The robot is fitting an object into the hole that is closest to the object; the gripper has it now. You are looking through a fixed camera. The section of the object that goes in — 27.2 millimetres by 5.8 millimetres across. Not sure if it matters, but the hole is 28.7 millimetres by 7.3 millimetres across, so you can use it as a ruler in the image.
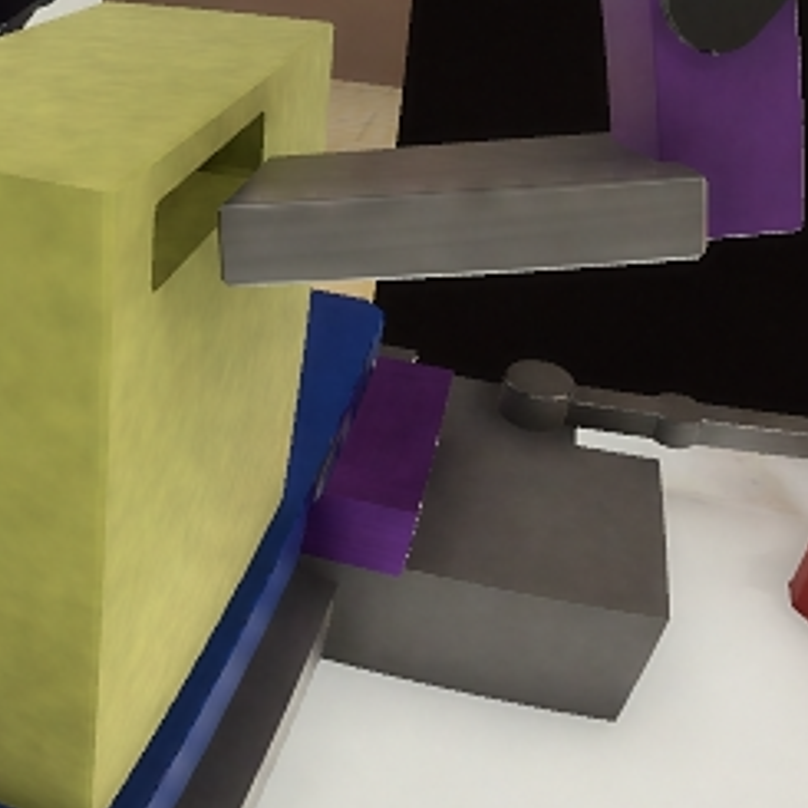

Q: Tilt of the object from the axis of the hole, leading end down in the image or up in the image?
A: Down
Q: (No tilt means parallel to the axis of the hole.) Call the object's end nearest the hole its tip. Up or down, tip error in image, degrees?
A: Down 13°
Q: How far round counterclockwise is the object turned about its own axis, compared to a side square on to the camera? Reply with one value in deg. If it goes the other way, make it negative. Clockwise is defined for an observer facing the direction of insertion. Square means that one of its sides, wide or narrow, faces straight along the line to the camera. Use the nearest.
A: 10
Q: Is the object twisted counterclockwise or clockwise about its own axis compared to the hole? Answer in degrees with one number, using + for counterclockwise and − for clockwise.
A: -10
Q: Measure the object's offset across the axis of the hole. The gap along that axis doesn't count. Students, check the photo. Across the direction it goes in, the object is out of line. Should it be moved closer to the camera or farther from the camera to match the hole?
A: Farther
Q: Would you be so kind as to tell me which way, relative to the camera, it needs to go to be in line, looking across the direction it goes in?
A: Away from the camera
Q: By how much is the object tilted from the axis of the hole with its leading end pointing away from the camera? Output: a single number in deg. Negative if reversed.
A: -5
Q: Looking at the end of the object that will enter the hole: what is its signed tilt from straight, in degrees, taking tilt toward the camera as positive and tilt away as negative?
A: 5°
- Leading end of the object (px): [246, 211]
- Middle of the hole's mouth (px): [217, 189]
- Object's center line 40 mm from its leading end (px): [723, 179]
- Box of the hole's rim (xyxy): [150, 108, 265, 297]
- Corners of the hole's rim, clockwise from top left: [154, 204], [265, 108], [261, 179], [150, 297]
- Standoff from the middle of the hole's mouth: 3 mm
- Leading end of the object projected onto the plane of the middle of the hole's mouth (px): [207, 205]
